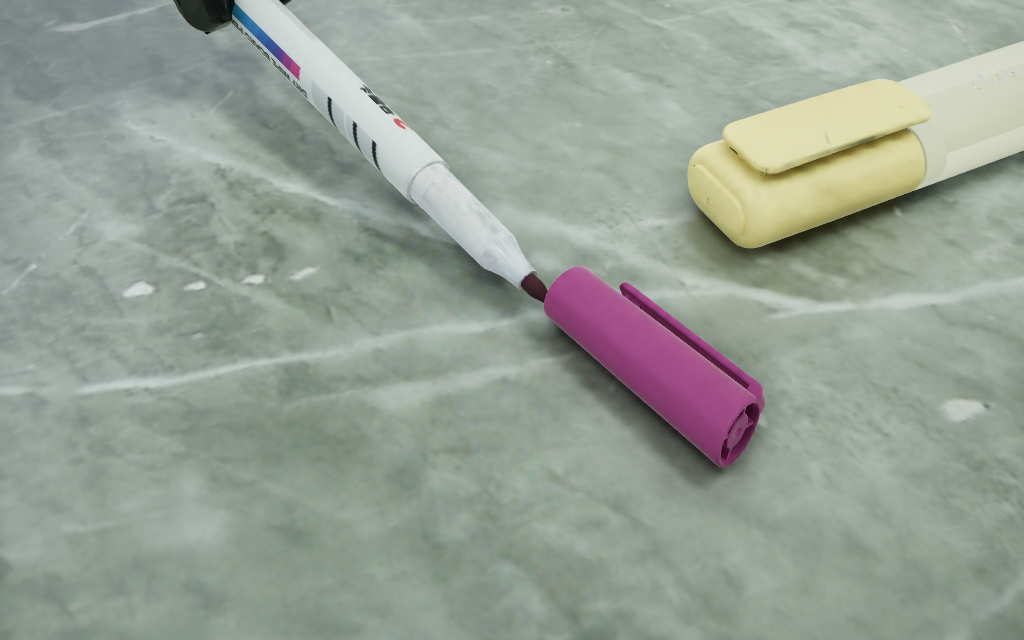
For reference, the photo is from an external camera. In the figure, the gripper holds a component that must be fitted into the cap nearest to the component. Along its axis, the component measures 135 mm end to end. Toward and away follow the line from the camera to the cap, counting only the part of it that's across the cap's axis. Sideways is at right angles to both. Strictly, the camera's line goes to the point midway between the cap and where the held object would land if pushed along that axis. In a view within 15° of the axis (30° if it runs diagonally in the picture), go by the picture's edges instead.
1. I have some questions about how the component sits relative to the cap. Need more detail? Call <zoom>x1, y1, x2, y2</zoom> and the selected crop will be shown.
<zoom>420, 200, 590, 370</zoom>
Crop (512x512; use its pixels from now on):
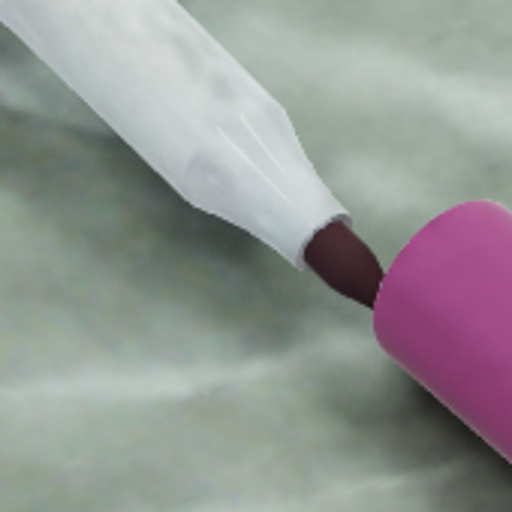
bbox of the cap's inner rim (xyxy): [382, 209, 505, 347]

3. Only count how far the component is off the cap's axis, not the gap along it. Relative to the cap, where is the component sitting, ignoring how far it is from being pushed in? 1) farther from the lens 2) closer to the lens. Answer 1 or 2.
2
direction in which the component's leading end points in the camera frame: [0.62, 0.64, -0.45]
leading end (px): (386, 304)
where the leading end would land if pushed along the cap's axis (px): (396, 312)
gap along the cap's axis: 0.9 mm
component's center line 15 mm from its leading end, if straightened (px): (226, 169)
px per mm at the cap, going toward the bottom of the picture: 17.4
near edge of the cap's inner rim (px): (409, 249)

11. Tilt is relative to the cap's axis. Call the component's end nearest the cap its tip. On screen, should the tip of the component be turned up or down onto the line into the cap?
up

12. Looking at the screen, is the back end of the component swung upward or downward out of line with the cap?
upward
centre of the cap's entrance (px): (443, 278)
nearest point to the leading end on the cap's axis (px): (433, 270)

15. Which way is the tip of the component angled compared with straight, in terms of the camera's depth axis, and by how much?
Away from the camera, 7°

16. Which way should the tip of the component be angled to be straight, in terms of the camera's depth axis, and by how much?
Toward the camera, 7°

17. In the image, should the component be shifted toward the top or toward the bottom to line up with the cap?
Toward the top
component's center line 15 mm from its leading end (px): (225, 144)
